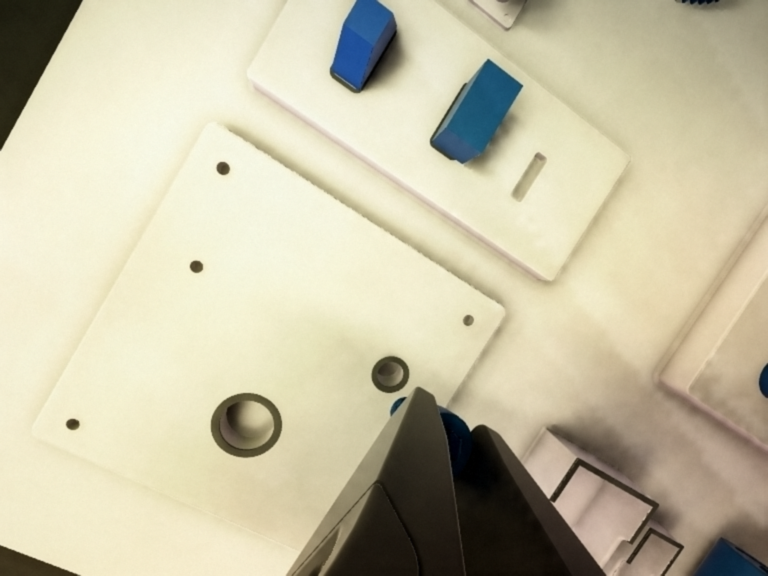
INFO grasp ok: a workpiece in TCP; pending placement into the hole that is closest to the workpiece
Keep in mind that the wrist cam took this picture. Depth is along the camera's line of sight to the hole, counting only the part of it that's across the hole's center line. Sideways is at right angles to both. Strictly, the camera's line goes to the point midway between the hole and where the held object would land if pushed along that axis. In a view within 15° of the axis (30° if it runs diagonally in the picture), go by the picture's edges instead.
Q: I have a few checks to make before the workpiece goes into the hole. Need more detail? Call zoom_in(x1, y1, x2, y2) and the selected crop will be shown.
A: zoom_in(330, 340, 430, 440)
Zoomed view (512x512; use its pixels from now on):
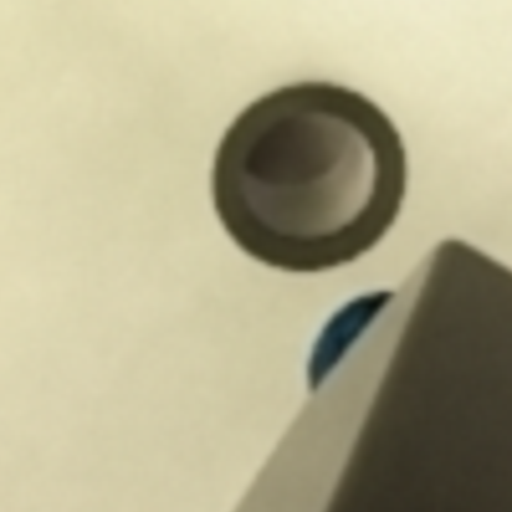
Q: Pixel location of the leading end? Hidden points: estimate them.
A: (381, 369)
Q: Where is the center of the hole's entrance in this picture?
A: (310, 177)
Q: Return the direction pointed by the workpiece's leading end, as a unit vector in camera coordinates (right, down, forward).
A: [-0.20, 0.10, 0.97]
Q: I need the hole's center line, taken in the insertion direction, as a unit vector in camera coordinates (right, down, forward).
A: [-0.13, -0.14, 0.98]
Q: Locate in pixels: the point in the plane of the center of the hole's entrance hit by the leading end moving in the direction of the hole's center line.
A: (309, 182)
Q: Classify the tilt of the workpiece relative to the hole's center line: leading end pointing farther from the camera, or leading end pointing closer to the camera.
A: Farther
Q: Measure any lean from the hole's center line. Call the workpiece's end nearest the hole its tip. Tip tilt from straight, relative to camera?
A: 11° away from the camera.
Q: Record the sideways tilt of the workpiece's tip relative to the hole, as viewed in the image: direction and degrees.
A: Left, 9°
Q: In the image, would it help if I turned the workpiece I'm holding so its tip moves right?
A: Yes
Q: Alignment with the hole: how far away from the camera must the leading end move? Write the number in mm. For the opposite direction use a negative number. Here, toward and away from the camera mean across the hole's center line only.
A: 0
